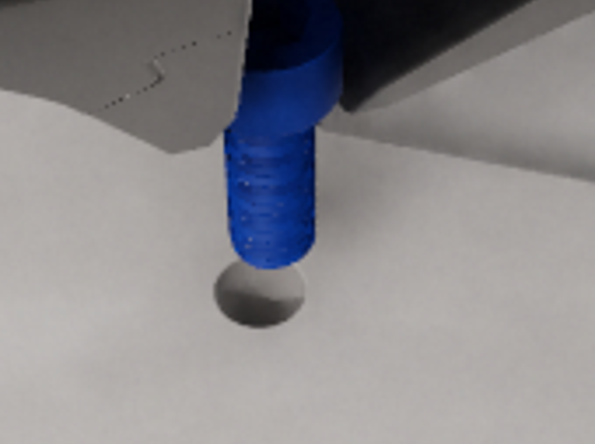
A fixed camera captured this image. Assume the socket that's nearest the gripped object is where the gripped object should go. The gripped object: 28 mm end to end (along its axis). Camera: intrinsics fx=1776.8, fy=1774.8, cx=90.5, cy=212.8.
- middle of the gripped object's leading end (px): (272, 235)
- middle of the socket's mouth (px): (260, 289)
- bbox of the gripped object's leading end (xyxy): [228, 201, 315, 269]
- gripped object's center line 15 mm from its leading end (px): (269, 126)
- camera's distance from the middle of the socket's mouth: 18.0 cm
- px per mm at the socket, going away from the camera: 8.0
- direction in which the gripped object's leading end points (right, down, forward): [0.09, 0.64, 0.77]
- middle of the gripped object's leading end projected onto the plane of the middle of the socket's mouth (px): (276, 322)
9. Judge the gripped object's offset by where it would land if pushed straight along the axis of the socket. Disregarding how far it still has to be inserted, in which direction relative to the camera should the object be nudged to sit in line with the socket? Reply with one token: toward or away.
away
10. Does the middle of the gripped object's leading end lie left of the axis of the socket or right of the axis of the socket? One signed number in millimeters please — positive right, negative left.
1.5
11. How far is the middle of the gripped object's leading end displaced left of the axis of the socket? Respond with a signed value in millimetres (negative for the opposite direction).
-1.5
